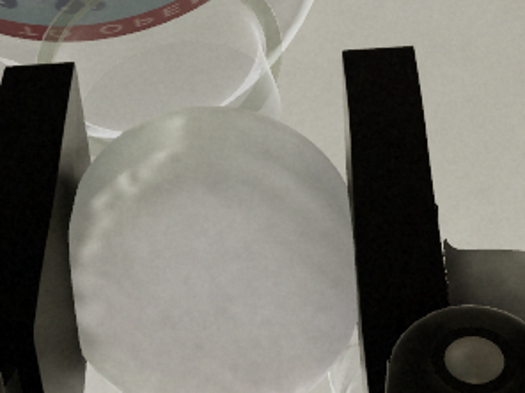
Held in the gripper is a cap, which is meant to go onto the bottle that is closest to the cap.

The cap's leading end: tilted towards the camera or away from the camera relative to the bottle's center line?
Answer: Away
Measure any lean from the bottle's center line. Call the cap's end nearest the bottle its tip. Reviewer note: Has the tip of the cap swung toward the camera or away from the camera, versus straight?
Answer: The tip has swung 22° away from the camera.
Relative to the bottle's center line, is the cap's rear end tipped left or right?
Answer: Left
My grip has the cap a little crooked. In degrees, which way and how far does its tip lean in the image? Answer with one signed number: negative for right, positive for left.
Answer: -9°
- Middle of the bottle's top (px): (177, 126)
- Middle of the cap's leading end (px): (213, 241)
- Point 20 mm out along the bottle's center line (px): (218, 258)
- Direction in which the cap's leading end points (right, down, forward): [0.08, -0.28, 0.96]
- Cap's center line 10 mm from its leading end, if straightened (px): (236, 316)
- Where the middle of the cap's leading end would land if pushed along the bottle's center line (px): (178, 129)
